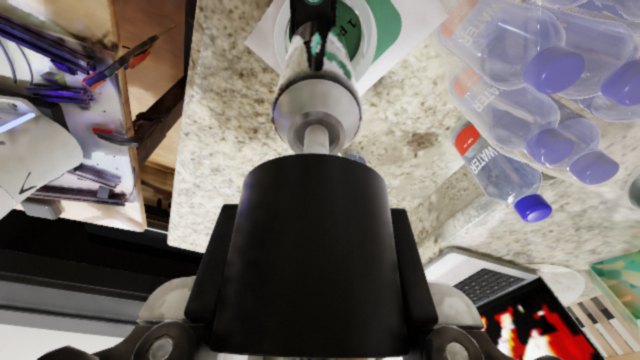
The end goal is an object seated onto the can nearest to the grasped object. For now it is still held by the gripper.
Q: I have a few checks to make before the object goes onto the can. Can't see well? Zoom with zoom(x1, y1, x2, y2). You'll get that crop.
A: zoom(180, 80, 410, 310)
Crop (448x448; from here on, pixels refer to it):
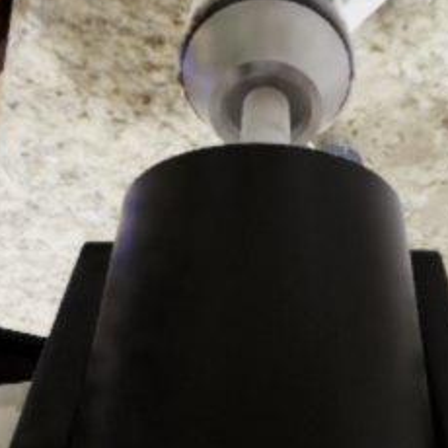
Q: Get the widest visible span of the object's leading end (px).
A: 280
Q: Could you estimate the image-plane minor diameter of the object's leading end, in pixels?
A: 137
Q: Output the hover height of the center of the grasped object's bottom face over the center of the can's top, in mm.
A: 31.1
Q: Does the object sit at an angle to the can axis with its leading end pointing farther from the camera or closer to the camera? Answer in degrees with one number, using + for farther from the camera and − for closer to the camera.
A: -16
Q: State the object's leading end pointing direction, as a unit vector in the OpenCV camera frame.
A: [0.02, -0.85, 0.53]
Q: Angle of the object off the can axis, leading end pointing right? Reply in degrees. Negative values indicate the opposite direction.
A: 1
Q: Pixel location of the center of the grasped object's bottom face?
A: (263, 225)
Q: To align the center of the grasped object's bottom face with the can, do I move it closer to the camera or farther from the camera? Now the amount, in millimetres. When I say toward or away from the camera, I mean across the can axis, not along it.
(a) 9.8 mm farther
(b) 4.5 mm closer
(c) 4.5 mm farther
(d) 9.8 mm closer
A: c
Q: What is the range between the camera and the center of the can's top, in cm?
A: 12.0 cm
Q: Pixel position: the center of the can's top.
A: (265, 145)
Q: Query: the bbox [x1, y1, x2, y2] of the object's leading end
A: [122, 141, 402, 278]
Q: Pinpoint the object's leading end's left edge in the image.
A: (125, 221)
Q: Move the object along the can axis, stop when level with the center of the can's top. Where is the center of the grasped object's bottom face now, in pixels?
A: (264, 129)
